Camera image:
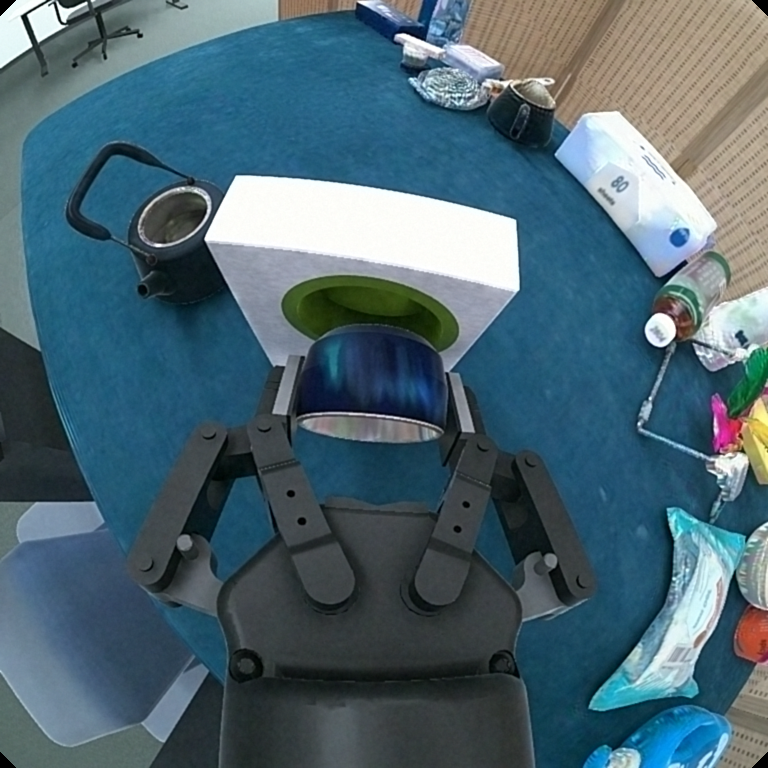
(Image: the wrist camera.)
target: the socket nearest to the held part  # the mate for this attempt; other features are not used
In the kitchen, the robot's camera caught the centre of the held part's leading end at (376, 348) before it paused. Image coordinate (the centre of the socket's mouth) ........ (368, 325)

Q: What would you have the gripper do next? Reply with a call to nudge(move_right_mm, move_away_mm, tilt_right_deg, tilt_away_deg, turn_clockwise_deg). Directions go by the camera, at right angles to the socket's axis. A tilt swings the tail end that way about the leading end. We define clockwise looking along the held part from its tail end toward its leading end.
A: nudge(-5.0, -3.1, -4, 1, 0)
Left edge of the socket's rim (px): (297, 314)
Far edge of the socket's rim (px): (365, 351)
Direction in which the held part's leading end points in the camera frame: [0.08, -0.95, 0.29]
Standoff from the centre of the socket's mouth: 9 mm
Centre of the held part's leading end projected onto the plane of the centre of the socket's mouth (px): (379, 330)
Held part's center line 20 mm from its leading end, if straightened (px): (369, 391)
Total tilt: 4 deg
